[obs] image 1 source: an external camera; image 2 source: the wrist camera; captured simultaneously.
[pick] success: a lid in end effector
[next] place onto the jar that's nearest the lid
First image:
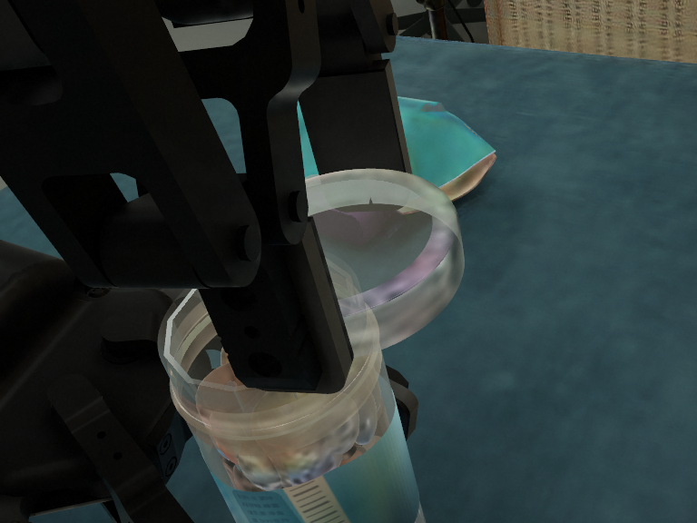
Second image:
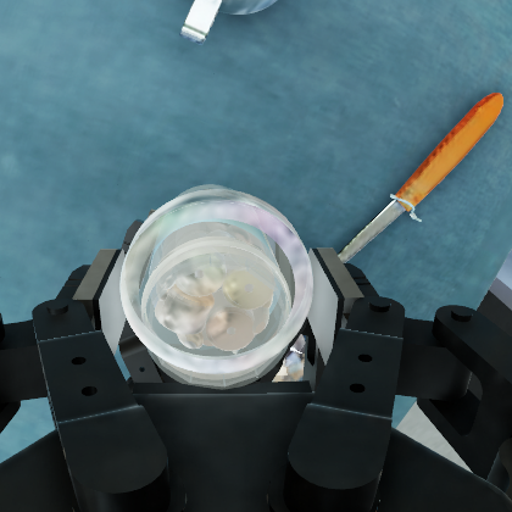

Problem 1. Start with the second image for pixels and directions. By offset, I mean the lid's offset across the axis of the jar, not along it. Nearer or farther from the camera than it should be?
nearer
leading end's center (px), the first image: (342, 274)
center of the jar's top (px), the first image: (258, 315)
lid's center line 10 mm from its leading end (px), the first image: (332, 239)
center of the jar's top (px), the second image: (220, 329)
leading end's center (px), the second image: (216, 278)
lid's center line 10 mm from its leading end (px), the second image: (217, 293)
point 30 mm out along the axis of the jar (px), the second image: (223, 380)
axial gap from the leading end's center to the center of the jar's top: 11.7 mm
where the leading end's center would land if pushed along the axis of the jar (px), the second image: (215, 264)
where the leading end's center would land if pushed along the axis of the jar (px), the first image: (353, 311)
